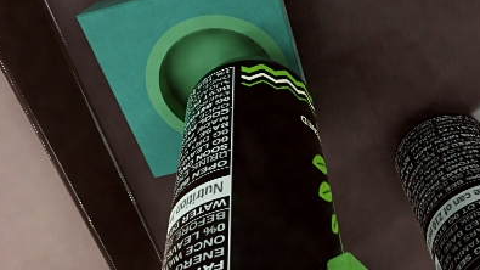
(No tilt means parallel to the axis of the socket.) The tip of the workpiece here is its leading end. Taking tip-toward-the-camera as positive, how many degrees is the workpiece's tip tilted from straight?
12 degrees

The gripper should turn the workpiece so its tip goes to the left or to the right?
So the tip goes to the right.

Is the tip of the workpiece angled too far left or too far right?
Too far left

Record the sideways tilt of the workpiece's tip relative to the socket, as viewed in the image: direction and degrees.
Left, 7°

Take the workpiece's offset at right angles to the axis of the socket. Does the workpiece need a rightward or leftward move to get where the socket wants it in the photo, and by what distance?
Leftward, 14.8 mm
